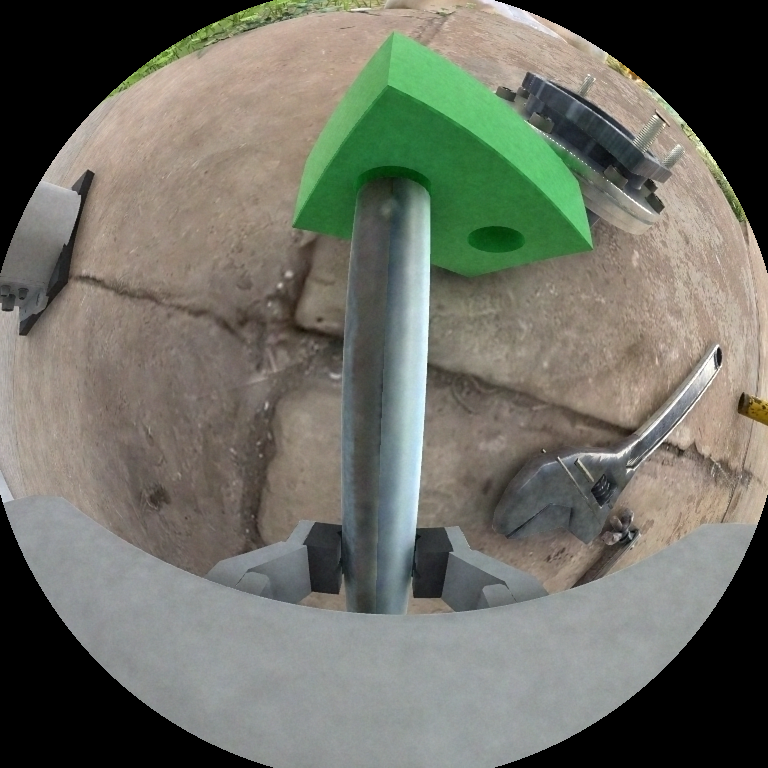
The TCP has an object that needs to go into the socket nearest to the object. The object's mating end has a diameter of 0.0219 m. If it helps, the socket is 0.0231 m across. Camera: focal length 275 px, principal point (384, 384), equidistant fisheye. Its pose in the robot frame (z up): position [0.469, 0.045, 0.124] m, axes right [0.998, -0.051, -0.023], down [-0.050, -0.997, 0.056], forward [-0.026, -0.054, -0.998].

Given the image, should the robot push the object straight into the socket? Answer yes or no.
No. Move the object 2.7 mm closer to the camera. Then guide it straight in.
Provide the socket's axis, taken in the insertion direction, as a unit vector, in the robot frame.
[0.11, 0.99, 0.00]
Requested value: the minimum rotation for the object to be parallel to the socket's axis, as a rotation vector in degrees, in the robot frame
[1, 0, -1]
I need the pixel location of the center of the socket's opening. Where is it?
(393, 190)
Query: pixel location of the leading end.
(393, 197)
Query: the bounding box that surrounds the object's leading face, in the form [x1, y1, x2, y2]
[357, 175, 430, 215]
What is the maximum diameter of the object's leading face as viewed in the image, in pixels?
73 px
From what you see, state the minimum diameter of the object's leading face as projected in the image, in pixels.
40 px
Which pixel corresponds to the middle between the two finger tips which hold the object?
(379, 542)
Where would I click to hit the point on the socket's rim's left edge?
(353, 189)
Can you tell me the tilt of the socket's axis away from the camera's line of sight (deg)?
53 degrees
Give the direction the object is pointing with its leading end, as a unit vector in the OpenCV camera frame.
[0.04, -1.00, -0.05]
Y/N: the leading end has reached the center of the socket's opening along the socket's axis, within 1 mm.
Yes
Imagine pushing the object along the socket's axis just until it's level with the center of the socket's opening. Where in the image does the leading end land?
(393, 195)
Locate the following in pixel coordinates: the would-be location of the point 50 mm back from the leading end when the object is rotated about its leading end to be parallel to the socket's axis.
(384, 363)
